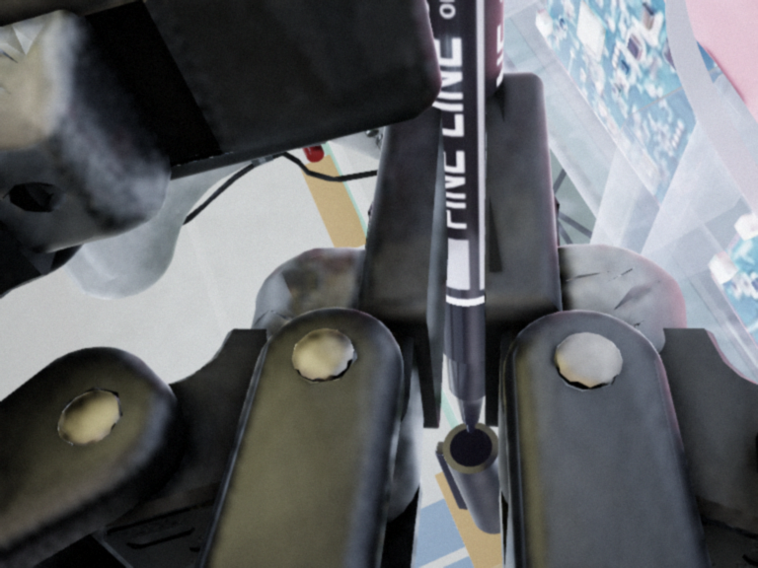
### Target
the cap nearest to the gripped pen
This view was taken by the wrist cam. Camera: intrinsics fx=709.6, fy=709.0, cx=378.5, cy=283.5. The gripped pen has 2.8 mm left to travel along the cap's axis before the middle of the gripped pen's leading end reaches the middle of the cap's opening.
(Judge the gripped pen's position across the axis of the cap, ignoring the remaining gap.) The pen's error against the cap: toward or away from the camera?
Away

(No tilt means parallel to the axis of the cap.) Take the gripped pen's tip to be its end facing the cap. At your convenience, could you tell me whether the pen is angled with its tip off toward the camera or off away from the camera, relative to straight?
Toward

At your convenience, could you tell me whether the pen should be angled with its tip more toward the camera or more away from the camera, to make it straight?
Away

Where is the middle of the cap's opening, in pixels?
[470, 447]

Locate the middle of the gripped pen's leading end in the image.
[470, 432]

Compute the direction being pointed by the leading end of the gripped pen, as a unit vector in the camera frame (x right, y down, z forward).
[0.11, 0.71, 0.70]

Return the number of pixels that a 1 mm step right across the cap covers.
5.2

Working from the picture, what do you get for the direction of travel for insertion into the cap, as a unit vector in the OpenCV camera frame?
[0.25, 0.63, 0.73]

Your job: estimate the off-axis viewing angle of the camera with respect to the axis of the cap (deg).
28.5

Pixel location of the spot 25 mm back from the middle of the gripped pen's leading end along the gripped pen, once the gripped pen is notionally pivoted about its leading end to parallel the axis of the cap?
[446, 358]

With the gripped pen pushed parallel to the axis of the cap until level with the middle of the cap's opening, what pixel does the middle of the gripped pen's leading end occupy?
[473, 439]
